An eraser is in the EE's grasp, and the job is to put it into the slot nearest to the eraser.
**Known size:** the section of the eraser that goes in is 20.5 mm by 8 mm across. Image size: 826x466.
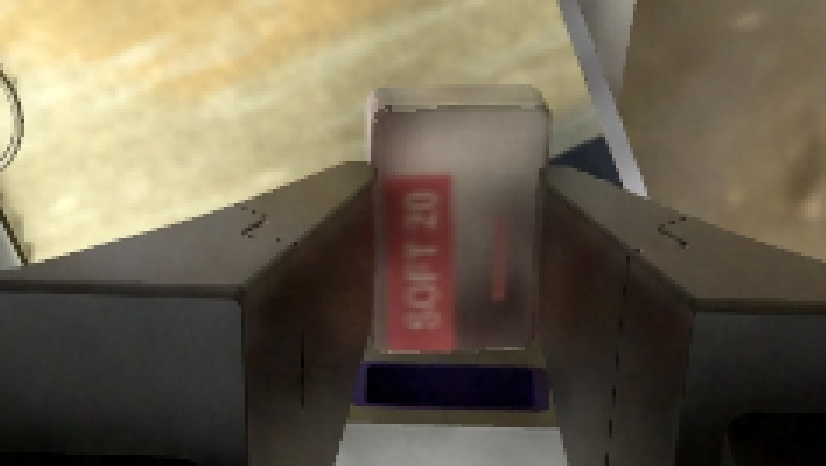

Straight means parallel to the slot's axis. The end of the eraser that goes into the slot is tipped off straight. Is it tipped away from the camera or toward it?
toward

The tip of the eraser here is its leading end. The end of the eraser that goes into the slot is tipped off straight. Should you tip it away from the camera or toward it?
away

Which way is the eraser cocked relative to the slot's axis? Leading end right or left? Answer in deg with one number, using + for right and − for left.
0

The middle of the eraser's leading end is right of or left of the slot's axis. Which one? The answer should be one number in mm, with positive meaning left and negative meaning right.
0.2

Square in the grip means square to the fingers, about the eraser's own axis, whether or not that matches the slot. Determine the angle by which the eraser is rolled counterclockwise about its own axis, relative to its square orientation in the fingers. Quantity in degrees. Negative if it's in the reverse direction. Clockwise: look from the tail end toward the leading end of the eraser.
7

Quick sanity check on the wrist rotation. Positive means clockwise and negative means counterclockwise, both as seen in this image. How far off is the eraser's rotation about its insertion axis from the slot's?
-7°

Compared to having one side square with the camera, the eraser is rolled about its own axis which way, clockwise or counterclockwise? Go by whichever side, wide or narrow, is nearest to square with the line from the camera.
counterclockwise
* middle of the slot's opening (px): [450, 386]
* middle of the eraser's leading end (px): [450, 340]
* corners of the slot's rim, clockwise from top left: [366, 364], [533, 369], [537, 408], [363, 404]
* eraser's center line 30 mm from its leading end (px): [458, 108]
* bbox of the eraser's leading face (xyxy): [366, 323, 536, 357]
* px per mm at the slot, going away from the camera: 4.4
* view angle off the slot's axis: 56°
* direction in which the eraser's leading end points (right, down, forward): [-0.02, 0.90, 0.44]
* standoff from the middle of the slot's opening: 6.9 mm
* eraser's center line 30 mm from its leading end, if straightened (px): [459, 117]
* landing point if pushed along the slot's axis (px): [448, 386]
